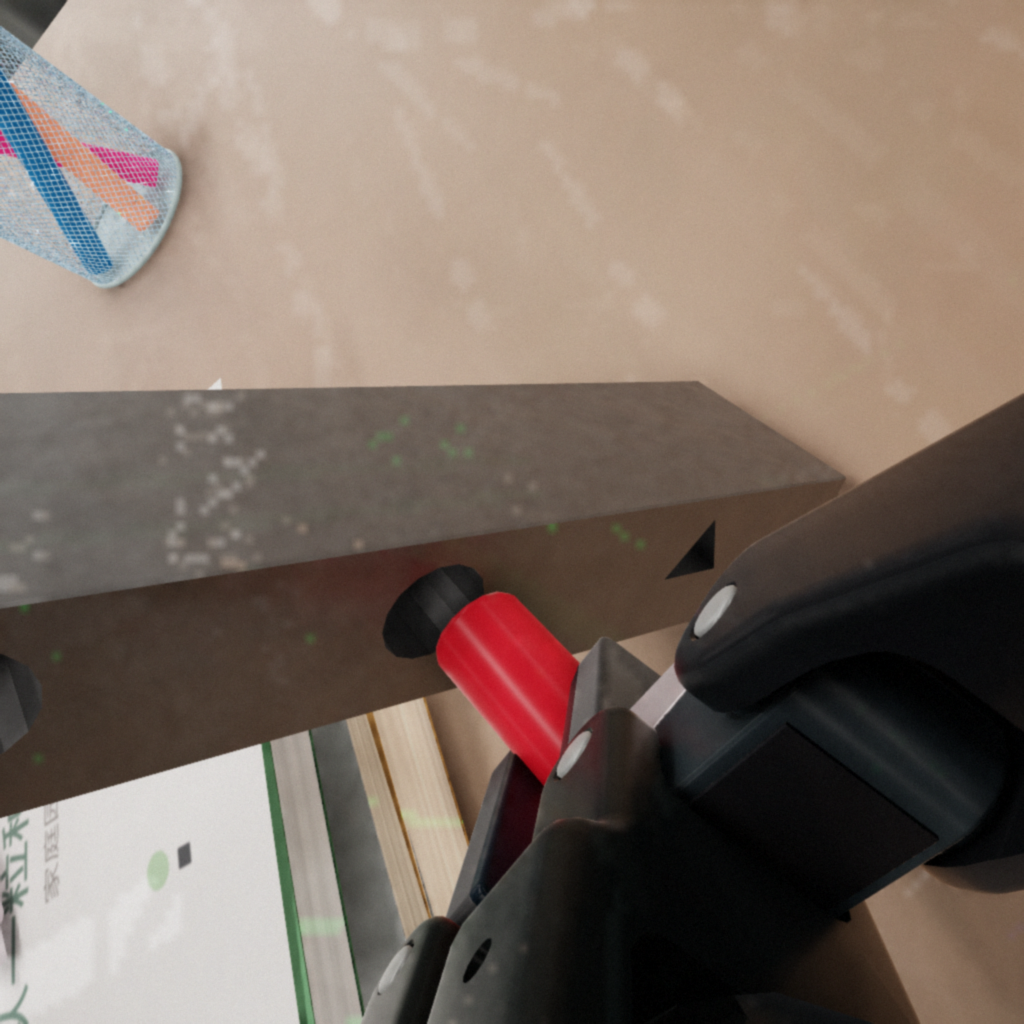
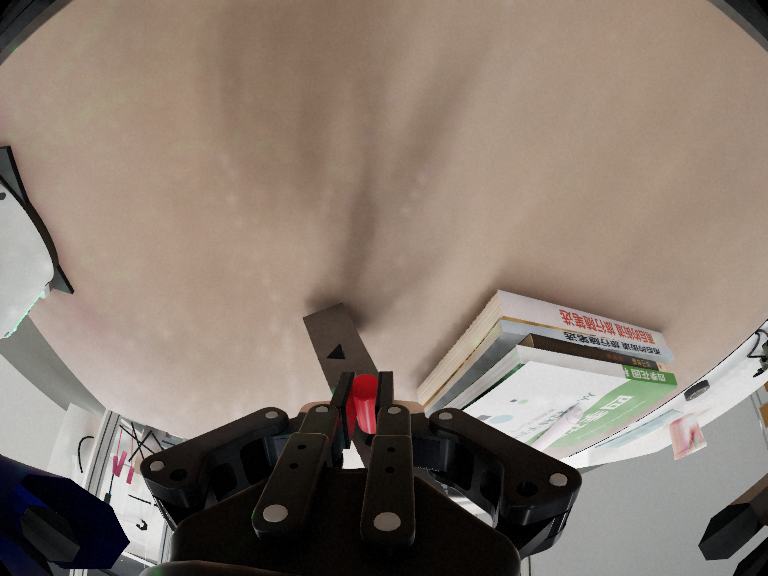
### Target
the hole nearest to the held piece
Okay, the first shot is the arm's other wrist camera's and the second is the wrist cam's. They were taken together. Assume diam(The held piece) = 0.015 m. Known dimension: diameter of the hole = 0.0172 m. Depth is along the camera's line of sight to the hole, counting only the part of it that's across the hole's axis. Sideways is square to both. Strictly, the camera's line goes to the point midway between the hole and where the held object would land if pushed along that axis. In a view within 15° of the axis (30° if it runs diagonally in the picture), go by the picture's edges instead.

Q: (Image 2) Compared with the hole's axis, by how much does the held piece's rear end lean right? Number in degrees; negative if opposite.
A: 3

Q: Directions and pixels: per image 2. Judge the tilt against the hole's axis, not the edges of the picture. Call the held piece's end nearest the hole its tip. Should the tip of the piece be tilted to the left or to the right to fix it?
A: The tip should be tilted to the right.

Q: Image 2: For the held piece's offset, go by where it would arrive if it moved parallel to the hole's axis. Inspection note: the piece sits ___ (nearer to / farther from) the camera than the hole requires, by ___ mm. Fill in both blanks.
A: Farther from, 5.0 mm

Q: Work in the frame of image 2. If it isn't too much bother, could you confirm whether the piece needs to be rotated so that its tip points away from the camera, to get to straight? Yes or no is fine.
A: Yes

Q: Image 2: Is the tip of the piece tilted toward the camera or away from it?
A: toward
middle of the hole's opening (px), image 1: [434, 612]
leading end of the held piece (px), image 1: [473, 626]
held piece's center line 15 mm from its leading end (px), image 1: [537, 697]
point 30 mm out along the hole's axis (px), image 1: [557, 760]
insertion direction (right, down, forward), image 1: [-0.57, -0.55, 0.62]
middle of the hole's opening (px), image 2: [375, 432]
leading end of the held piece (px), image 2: [372, 423]
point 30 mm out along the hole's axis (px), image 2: [369, 414]
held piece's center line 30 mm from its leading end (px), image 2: [367, 396]
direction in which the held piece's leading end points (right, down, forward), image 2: [0.05, 0.76, 0.65]
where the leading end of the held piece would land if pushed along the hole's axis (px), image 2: [373, 425]
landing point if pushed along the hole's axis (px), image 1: [460, 611]
